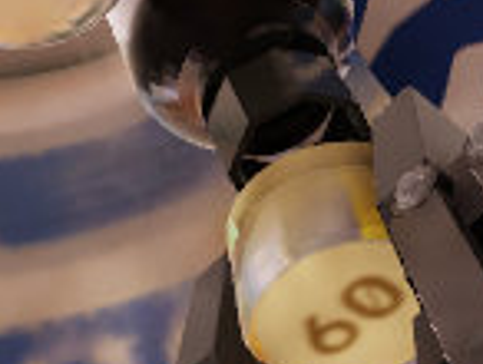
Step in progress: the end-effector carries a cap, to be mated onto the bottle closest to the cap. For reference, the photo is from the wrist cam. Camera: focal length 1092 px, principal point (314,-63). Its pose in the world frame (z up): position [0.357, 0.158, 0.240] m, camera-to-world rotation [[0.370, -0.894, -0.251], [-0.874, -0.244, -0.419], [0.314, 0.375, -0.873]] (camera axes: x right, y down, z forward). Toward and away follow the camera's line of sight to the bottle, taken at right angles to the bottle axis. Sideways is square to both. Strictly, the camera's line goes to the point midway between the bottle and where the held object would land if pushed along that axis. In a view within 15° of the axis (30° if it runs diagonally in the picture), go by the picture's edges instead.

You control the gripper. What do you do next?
Swing the cap's tail end 12° right, pivoting on its leading end. Then slide it straight on.

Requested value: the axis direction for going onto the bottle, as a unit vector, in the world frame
[0.00, 0.00, -1.00]

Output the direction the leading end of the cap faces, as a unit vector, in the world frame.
[0.17, -0.12, -0.98]

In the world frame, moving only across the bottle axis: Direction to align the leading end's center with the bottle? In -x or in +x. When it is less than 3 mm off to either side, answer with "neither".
neither
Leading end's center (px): (331,217)
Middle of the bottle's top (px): (304,159)
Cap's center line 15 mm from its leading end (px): (350,305)
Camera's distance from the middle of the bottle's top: 16.1 cm
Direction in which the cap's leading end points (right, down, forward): [-0.14, -0.49, 0.86]
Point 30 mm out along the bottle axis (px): (380,297)
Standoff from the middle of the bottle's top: 13.8 mm
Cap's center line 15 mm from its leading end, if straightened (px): (371,291)
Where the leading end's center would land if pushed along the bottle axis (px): (299,160)
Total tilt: 12°
